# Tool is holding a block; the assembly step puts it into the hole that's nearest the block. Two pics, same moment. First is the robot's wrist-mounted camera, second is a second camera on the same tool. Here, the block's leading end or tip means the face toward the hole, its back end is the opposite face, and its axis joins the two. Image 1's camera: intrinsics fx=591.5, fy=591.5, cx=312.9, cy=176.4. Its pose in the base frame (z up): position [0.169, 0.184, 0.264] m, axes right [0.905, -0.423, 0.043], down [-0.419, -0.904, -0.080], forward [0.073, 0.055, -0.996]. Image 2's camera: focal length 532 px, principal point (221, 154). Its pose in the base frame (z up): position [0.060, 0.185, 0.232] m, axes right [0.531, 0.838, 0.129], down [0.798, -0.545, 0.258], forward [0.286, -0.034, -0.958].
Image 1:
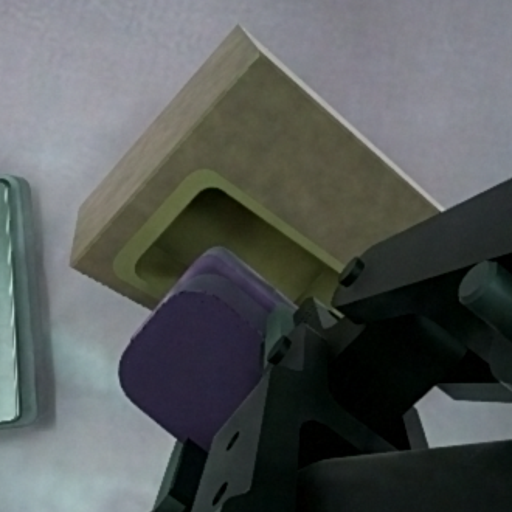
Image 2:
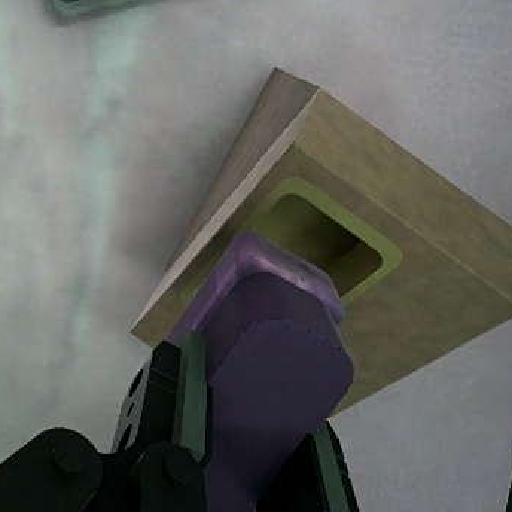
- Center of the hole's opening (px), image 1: (254, 281)
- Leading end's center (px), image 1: (267, 357)
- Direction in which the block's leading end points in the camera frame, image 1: [-0.02, 0.00, 1.00]
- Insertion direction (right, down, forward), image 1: [-0.26, -0.42, 0.87]
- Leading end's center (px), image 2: (230, 335)
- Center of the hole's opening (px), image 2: (277, 280)
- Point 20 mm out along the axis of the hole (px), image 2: (260, 327)
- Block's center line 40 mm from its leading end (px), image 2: (242, 439)
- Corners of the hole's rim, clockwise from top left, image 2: (289, 187), (390, 260), (268, 353), (188, 296)
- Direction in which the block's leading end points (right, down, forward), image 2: [-0.05, -0.25, 0.97]
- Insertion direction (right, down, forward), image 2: [0.34, -0.51, 0.79]
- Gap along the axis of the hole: 25.1 mm
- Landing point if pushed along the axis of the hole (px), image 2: (255, 276)
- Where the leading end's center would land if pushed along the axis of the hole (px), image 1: (251, 302)
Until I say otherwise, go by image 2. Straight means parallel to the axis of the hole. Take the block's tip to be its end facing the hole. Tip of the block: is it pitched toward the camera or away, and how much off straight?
Away, 24°
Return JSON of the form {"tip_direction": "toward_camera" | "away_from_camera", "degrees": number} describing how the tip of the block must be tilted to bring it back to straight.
{"tip_direction": "toward_camera", "degrees": 24}
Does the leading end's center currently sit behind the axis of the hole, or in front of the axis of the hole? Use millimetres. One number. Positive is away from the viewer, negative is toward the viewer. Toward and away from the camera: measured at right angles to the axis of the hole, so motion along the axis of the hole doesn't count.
2.4
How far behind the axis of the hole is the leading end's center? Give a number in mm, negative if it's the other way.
2.4
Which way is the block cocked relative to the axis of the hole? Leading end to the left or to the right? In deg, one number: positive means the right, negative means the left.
-17
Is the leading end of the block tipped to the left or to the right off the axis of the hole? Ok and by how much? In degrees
Left, 17 deg
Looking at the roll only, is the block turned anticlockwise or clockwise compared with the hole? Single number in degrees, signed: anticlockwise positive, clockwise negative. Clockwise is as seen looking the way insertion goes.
1
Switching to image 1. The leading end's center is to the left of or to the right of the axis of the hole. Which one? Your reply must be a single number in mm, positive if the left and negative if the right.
2.6
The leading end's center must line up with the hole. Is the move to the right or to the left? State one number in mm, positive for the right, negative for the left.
2.6
